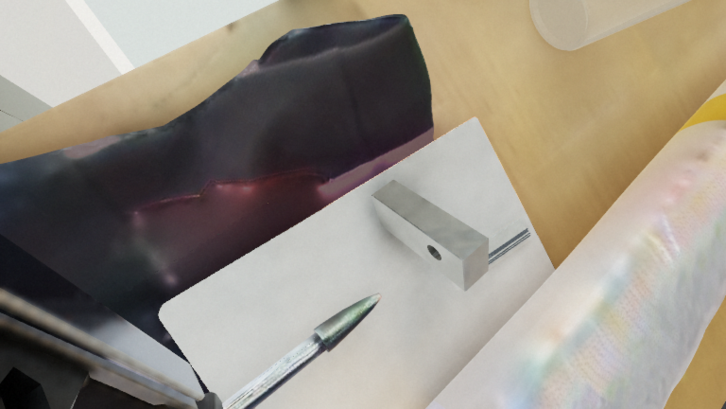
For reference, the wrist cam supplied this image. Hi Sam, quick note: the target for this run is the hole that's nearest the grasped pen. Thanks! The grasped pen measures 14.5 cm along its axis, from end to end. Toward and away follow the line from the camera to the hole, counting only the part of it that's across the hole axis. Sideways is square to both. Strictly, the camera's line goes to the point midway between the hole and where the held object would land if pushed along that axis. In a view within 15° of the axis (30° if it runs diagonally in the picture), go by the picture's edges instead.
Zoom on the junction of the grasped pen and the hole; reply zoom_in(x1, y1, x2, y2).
zoom_in(320, 220, 480, 380)
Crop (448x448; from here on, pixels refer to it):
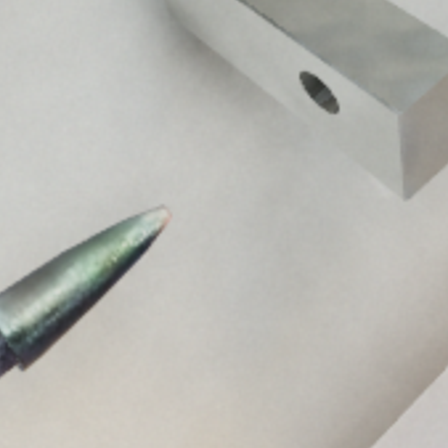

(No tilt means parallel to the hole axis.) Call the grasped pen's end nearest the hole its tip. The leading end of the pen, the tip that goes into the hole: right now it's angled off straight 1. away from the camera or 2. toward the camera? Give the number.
1

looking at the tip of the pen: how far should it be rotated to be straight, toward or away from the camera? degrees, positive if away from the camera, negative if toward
-8°

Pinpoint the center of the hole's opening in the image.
(319, 92)

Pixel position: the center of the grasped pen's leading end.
(167, 211)

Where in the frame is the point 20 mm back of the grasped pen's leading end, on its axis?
(58, 298)

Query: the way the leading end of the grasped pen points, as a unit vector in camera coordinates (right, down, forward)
[0.77, -0.48, 0.42]

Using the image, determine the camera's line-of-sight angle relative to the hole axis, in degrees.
68°

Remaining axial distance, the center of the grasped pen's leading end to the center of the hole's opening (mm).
30 mm

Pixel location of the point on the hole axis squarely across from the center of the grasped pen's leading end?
(171, 215)

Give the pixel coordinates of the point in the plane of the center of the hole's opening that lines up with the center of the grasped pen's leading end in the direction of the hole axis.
(313, 88)
